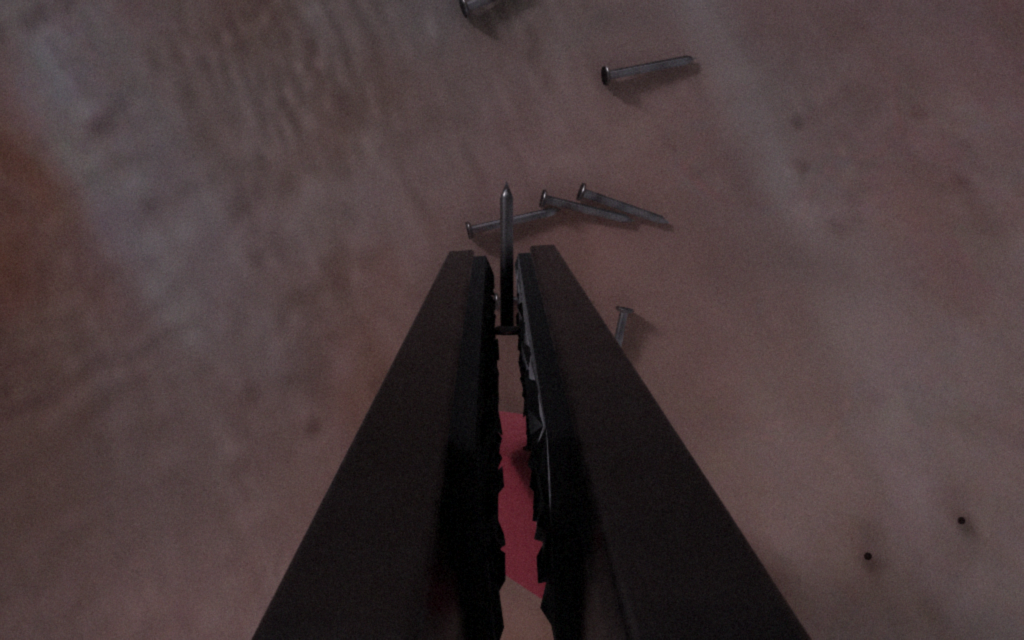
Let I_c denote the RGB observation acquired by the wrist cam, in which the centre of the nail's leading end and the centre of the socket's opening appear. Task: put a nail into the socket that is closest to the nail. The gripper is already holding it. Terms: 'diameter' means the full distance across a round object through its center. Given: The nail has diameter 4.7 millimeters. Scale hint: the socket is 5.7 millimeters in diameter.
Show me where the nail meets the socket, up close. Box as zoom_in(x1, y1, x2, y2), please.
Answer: zoom_in(340, 210, 720, 590)
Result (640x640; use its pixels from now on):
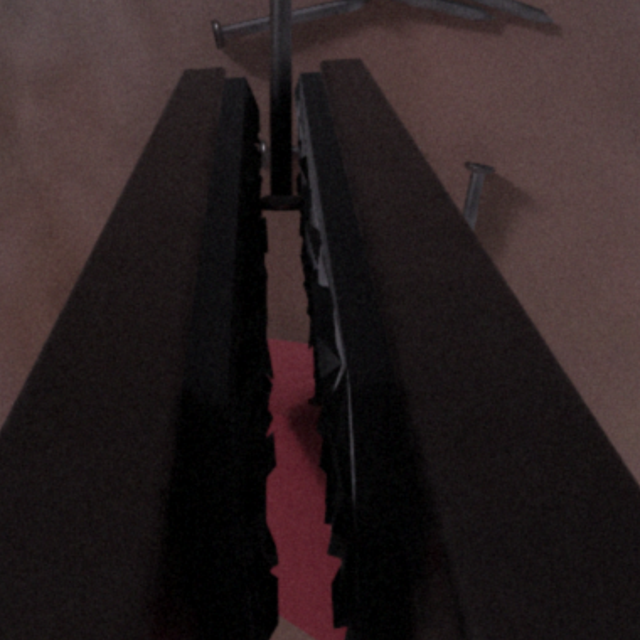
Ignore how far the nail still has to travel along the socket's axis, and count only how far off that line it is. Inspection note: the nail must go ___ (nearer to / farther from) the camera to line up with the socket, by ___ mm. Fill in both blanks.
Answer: Farther from, 3.1 mm
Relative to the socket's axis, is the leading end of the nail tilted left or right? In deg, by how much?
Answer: 8° left
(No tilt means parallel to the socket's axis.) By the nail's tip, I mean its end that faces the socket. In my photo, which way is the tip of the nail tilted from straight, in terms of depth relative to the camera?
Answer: Away from the camera
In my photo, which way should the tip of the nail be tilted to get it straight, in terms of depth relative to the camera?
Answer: Toward the camera
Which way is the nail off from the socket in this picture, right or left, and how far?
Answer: Left, 2.6 mm
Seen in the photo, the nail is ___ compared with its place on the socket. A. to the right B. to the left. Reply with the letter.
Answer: B
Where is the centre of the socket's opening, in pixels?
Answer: (335, 398)
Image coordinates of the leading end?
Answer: (281, 208)
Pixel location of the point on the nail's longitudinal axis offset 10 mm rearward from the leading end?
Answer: (281, 103)
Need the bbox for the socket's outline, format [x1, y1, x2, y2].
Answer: [307, 390, 362, 406]
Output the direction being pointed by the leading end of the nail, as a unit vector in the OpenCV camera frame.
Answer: [0.00, 1.00, 0.09]
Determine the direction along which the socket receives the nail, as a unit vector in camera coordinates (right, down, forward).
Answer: [0.14, 0.99, 0.01]
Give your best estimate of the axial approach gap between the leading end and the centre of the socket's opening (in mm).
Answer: 19.5
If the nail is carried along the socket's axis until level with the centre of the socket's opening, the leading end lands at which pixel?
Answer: (309, 409)
